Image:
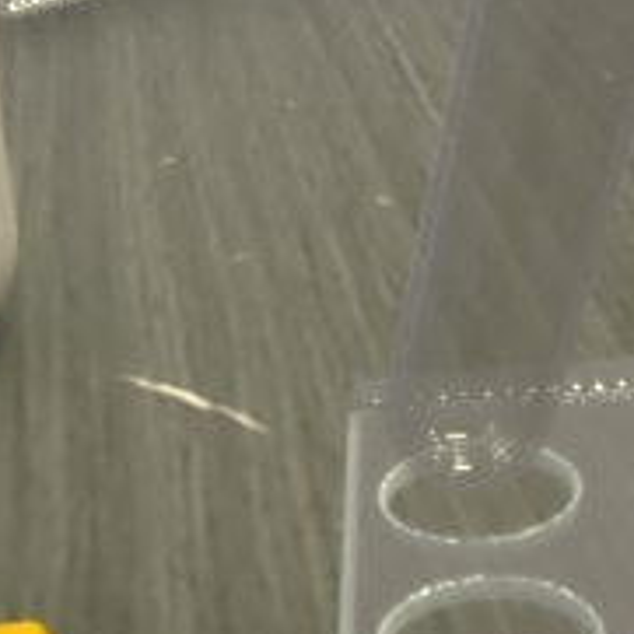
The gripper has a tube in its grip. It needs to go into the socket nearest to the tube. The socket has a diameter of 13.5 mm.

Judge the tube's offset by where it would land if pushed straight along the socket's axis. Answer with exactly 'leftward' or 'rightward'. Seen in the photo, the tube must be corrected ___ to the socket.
rightward
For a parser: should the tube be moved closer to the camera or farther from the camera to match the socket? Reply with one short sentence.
It should be moved farther from the camera.
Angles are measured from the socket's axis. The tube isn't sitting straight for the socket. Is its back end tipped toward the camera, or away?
Toward
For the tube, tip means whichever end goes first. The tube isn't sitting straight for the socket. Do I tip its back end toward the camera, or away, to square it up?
Away
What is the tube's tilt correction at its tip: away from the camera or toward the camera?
The tip needs 9° toward the camera.
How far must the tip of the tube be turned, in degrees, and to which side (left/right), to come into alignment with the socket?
14 degrees, right
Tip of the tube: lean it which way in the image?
Right
